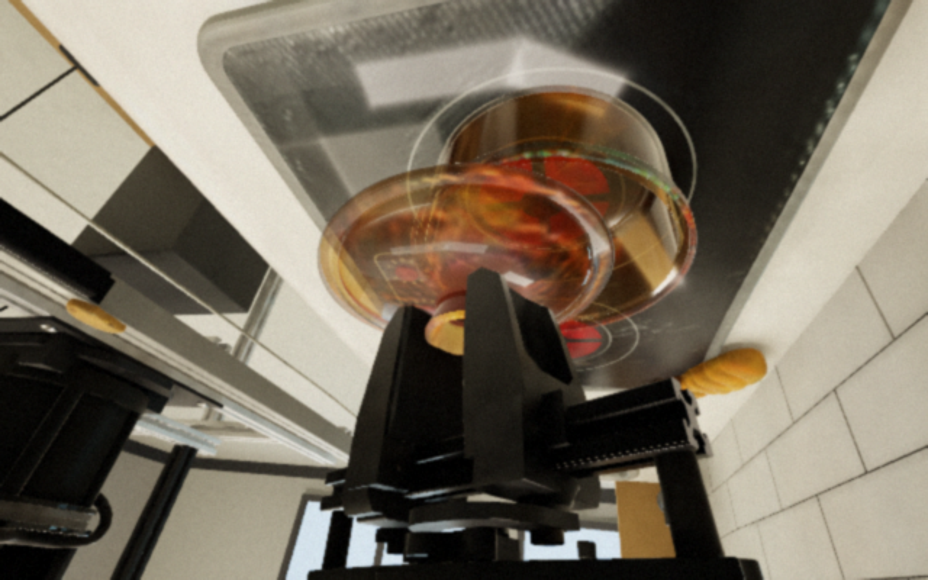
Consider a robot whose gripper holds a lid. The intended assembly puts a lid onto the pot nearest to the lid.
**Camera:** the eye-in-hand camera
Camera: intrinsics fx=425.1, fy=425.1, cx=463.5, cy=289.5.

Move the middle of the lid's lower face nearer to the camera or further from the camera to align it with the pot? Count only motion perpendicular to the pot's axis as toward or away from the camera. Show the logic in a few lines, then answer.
Leading end at (465, 275), pot at (544, 261)
Gap along the axis ≈ 14.6 mm
Pushed straight on, it lands at (471, 238)
Its miss has a component of 18.3 px nearer to the camera
Scale that way ≈ 2.02 px/mm
Offset = 18.3 / 2.02 = 9.1 mm
Answer: further

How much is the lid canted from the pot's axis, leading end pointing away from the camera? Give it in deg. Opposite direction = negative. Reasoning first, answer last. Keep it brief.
Leading end at (465, 275)
10 mm back along its center line: (466, 304)
If it were straight, that would be at (461, 304)
The difference has a component of 0.2 px further from the camera
At about 1.92 px/mm, that's 0.2 / 1.92 = 0.1 mm
Its back end leans asin(0.1 / 10) = 1° that way, so its leading end points nearer to the camera
Answer: -1

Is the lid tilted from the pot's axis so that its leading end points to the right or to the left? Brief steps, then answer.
Leading end at (465, 275)
10 mm back along its center line: (466, 304)
If it were straight, that would be at (461, 304)
The difference has a component of 4.5 px to the right
At about 3.55 px/mm, that's 4.5 / 3.55 = 1.3 mm
Its back end leans asin(1.3 / 10) = 7° that way, so its leading end points to the left
Answer: left

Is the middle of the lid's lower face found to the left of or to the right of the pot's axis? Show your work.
Leading end at (465, 275), pot at (544, 261)
Gap along the axis ≈ 14.6 mm
Pushed straight on, it lands at (471, 238)
Its miss has a component of 75.0 px to the left
Scale that way ≈ 3.15 px/mm
Offset = 75.0 / 3.15 = 23.8 mm
Answer: left

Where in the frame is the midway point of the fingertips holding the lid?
(466, 305)

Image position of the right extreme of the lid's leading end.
(608, 270)

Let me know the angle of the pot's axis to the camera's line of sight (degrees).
51°

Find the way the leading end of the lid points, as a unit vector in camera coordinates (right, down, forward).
[-0.01, -0.83, 0.56]
